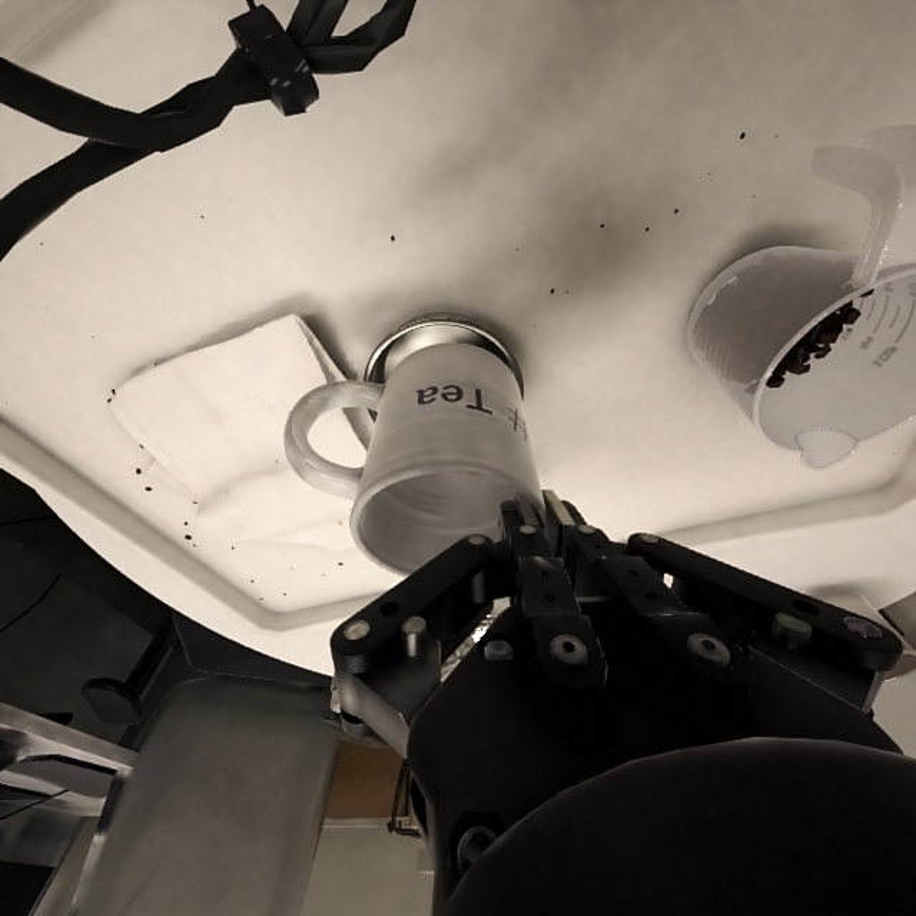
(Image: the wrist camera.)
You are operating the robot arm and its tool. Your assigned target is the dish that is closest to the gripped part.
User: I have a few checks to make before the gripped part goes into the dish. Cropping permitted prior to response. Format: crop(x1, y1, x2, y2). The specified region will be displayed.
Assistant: crop(300, 220, 640, 560)
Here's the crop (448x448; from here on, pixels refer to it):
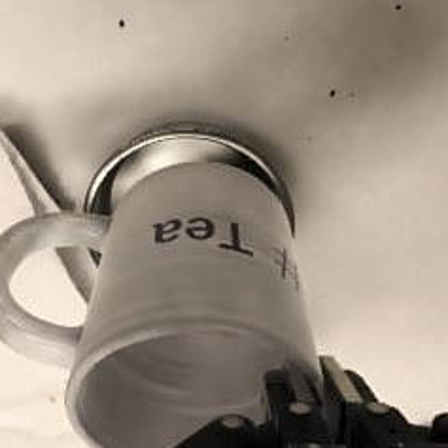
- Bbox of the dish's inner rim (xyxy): [91, 138, 284, 310]
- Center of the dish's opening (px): (189, 235)
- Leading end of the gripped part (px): (200, 243)
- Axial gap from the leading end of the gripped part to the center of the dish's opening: 5.7 mm
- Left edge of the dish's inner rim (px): (91, 229)
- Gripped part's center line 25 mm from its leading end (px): (199, 278)
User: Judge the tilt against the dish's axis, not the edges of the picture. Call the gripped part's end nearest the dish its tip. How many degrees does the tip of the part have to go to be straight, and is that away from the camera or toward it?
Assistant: 4.0°, away from the camera
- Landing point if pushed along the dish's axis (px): (200, 237)
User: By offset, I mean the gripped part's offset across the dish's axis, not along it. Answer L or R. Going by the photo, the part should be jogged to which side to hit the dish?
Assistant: L
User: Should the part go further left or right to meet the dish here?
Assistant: left
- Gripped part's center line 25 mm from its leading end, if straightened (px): (199, 274)
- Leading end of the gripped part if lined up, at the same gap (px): (188, 242)
